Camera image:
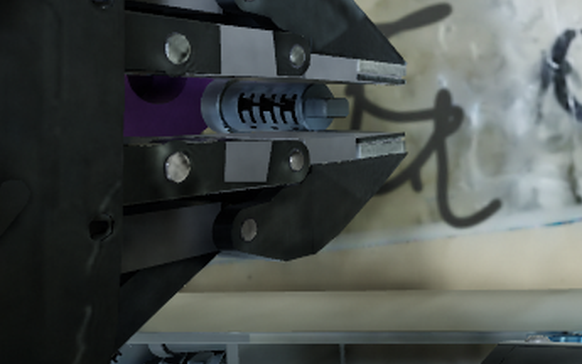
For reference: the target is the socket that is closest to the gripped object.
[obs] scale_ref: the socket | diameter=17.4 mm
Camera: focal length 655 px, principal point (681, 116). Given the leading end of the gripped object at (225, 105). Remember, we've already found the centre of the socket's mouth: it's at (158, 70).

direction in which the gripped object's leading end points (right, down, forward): [-0.99, -0.02, 0.16]
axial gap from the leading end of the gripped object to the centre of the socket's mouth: 23.1 mm
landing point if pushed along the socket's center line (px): (142, 103)
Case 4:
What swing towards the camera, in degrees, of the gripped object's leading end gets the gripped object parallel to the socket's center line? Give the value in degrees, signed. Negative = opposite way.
2
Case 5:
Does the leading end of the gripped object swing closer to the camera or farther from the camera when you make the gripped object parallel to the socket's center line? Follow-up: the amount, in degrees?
2 degrees closer
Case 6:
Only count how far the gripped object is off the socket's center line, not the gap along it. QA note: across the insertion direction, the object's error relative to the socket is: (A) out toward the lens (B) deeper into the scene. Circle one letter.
A
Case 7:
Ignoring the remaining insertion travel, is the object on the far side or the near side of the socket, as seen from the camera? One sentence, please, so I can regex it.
It is on the near side.
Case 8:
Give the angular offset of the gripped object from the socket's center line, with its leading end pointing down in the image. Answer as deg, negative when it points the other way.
0
